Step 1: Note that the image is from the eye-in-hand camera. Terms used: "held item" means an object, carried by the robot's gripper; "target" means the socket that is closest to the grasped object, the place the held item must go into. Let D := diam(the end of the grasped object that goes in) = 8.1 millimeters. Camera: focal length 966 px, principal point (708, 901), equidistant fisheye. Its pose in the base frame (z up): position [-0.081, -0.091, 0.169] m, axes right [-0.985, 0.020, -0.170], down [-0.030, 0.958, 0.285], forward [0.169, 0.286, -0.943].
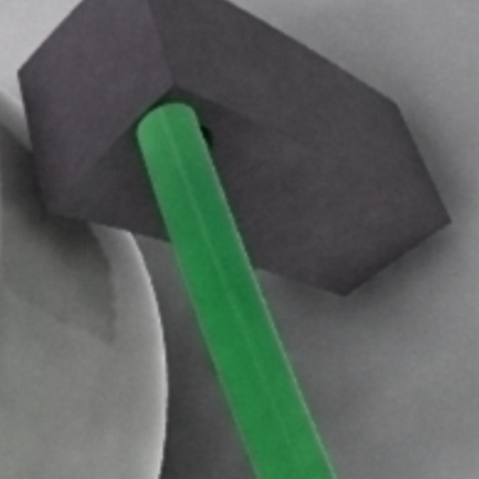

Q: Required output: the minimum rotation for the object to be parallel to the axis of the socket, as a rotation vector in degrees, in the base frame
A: [-1, 0, -1]
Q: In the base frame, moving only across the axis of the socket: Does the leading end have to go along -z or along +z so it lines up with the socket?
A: -z
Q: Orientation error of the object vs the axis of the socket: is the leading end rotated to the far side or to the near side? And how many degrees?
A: 2° to the far side
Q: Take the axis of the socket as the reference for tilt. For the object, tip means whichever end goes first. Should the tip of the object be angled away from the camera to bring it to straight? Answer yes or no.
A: no
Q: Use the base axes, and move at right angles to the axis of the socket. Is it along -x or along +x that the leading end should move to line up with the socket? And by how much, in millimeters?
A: 3.2 mm +x
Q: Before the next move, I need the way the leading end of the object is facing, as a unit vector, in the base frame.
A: [0.41, -0.91, -0.02]
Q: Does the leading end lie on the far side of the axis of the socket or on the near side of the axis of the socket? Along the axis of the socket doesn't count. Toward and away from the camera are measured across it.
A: Near side
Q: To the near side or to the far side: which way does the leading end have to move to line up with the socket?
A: Far side
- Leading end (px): (166, 124)
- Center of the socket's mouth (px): (179, 149)
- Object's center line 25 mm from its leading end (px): (209, 248)
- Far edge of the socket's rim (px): (185, 169)
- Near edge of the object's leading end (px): (160, 106)
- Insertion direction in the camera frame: [-0.40, -0.90, -0.20]
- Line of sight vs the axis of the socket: 48°
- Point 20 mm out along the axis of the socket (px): (211, 245)
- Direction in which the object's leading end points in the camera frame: [-0.42, -0.89, -0.17]
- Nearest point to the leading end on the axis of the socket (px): (182, 158)
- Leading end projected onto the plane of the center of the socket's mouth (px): (163, 115)
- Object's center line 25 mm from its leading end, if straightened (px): (208, 252)
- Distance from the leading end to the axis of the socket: 8.7 mm
